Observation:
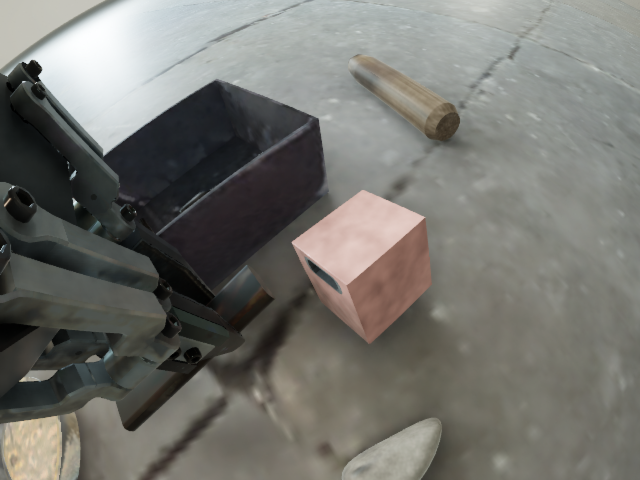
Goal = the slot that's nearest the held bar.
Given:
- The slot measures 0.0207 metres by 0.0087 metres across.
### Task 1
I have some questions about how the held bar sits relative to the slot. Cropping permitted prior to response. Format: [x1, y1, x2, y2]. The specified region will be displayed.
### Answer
[180, 160, 370, 350]
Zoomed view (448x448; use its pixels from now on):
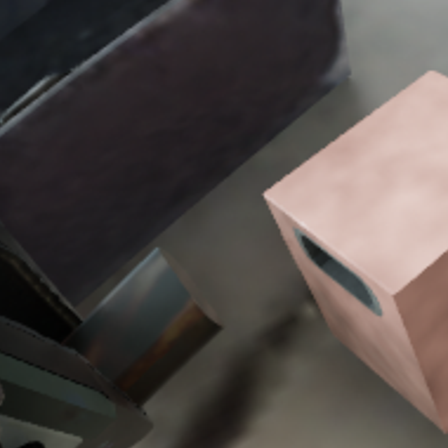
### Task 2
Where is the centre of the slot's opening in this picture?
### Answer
[336, 270]
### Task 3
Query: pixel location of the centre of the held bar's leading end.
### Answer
[190, 285]
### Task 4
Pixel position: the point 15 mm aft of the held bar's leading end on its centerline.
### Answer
[130, 343]
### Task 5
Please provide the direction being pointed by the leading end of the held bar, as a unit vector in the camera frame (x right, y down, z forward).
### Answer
[0.72, -0.69, 0.06]
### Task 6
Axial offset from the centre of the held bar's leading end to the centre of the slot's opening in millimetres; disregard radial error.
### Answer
22 mm
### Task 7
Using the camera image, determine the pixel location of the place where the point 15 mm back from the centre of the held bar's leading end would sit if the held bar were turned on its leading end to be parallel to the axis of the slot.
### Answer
[121, 338]
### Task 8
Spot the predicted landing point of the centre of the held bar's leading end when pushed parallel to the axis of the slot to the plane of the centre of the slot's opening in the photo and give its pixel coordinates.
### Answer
[288, 211]
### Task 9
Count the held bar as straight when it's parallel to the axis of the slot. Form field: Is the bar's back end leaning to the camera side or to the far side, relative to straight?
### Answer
The back end leans 14° to the far side.
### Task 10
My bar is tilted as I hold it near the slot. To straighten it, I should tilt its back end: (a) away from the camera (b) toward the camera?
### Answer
b
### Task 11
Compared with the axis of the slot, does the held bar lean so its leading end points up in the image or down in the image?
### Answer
up
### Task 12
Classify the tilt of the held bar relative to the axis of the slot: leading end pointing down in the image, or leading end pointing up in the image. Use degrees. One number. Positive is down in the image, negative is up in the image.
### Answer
-6
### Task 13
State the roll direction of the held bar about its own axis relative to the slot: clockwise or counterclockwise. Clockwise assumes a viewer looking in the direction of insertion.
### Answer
clockwise
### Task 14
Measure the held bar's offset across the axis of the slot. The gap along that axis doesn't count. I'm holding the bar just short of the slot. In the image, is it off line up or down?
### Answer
up
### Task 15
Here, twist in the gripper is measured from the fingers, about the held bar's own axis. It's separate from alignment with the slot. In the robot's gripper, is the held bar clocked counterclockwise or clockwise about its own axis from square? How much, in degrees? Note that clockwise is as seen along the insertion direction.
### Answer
8° counterclockwise
